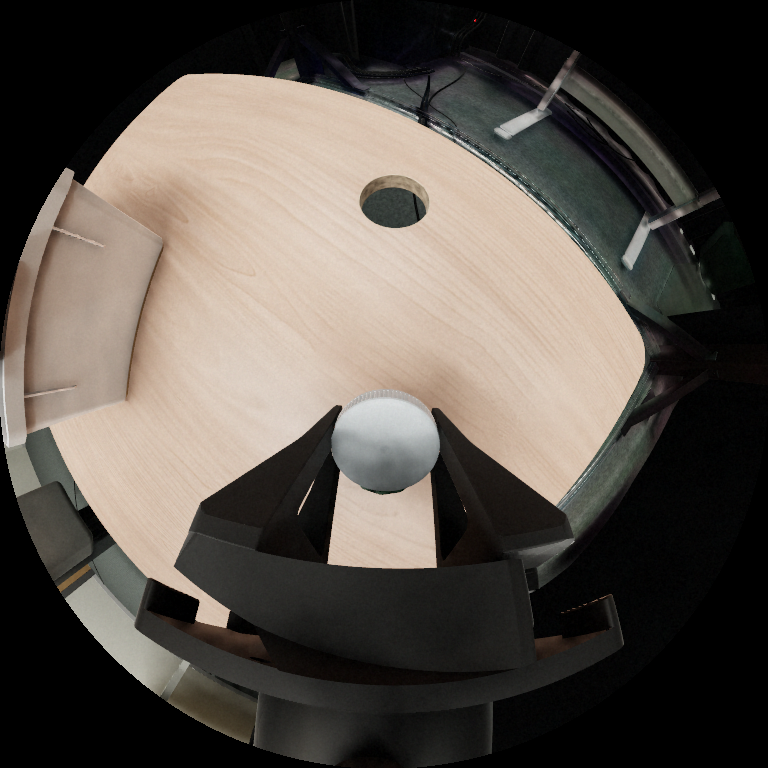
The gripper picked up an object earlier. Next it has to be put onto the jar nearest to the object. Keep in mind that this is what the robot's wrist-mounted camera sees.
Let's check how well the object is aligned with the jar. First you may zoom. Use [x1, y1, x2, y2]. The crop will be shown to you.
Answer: [300, 310, 520, 530]
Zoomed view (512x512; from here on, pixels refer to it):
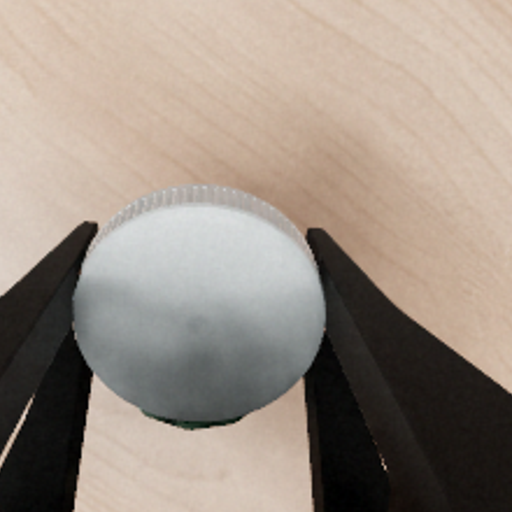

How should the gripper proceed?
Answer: Swing the object's tail end 13° to the near side, pivoting on its leading end. Move the object 13 mm to the far side. Then slide it straight on.
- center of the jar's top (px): (196, 350)
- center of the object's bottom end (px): (199, 298)
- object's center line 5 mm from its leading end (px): (198, 312)
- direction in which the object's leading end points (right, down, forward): [0.03, -0.30, 0.95]
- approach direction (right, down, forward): [0.01, -0.08, 1.00]
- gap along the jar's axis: 10 mm
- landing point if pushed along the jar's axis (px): (199, 283)
